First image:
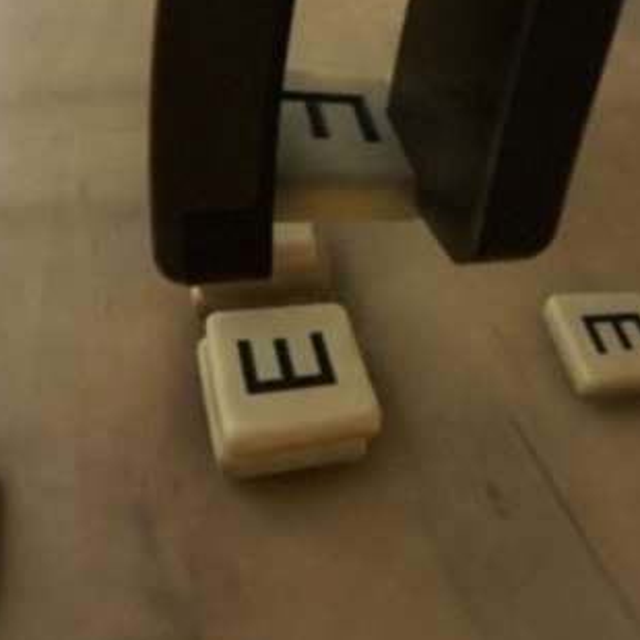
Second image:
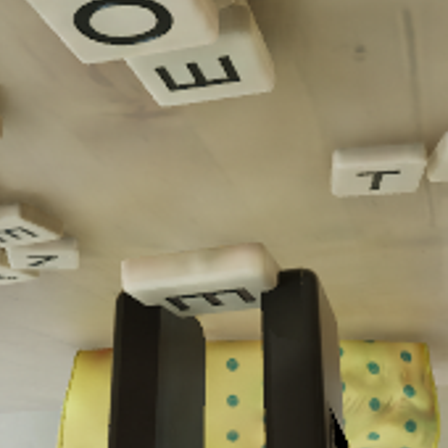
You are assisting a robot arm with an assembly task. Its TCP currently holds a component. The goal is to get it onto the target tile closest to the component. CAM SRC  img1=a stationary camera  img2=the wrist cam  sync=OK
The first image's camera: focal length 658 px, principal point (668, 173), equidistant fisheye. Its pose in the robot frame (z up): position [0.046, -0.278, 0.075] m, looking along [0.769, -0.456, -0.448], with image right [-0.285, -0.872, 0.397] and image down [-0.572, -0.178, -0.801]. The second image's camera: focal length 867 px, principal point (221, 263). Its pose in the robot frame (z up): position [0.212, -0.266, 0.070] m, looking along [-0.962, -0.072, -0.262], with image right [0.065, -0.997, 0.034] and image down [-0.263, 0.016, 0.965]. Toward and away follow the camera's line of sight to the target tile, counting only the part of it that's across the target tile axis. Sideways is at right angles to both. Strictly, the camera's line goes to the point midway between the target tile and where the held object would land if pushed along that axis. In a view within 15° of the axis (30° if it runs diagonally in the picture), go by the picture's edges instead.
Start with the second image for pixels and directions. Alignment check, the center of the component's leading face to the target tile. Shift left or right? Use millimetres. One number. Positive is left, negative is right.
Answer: 0.2
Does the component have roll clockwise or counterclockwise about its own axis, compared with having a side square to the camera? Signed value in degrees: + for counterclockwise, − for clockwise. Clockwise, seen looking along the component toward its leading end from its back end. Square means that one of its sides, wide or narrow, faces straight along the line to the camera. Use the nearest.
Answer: 14
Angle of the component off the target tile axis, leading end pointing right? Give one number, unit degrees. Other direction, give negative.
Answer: -1
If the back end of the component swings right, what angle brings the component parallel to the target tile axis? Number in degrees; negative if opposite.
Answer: -1
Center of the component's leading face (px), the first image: (306, 156)
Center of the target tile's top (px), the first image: (288, 362)
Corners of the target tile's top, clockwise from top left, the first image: (203, 309), (343, 297), (386, 416), (225, 441)
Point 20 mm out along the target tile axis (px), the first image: (295, 236)
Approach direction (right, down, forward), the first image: [-0.40, 0.80, 0.45]
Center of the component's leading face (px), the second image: (208, 268)
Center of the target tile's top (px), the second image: (200, 74)
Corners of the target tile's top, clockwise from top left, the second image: (115, 53), (250, 31), (277, 92), (159, 110)
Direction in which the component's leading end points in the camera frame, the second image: [-0.06, -0.96, 0.28]
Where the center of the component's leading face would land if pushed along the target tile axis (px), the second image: (202, 73)
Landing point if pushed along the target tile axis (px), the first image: (290, 360)
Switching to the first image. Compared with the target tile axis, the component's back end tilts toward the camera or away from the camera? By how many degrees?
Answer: 1° away
